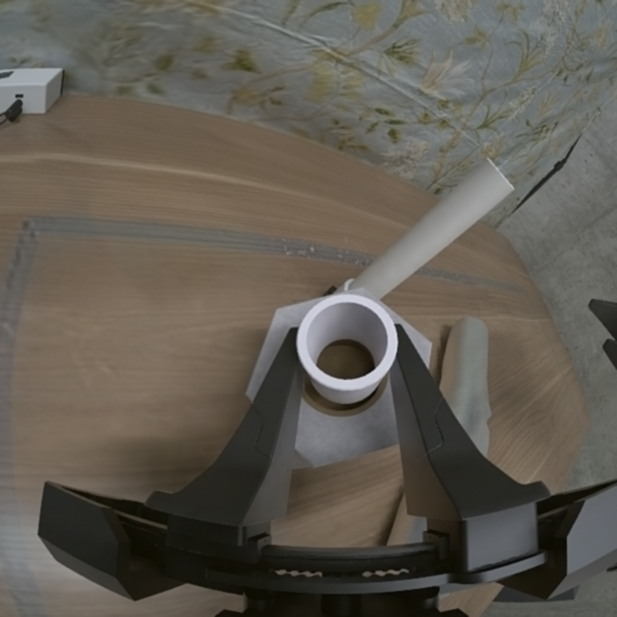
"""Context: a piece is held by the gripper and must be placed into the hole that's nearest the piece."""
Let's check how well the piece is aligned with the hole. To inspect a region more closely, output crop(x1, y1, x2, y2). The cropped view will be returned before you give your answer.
crop(260, 290, 410, 440)
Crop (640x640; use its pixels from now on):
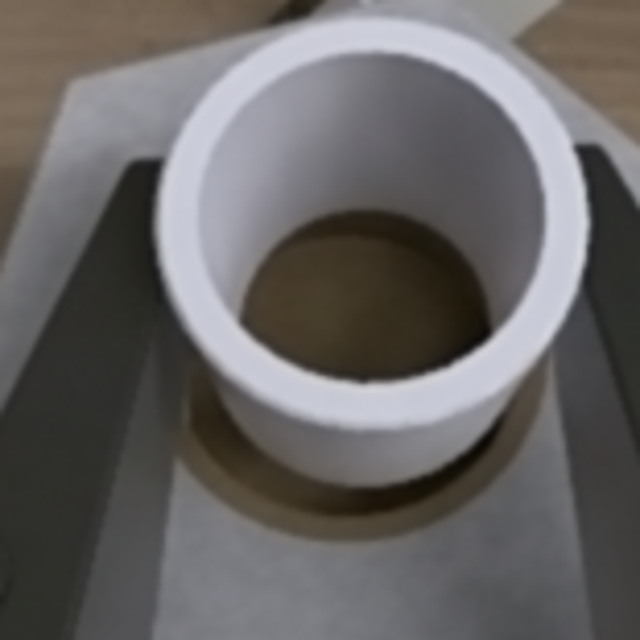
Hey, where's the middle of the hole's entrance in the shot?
[347, 340]
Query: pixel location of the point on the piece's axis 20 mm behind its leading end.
[368, 280]
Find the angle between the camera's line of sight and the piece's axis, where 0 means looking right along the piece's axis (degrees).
12.9
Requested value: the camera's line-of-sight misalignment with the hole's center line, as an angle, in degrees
16.4
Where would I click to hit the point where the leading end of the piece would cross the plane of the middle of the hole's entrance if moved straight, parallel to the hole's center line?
[364, 336]
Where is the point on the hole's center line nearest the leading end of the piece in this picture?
[347, 333]
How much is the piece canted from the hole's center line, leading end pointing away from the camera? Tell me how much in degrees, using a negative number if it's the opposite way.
4.0
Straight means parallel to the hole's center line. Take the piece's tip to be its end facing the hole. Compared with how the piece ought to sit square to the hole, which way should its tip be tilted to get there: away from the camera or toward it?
Toward it
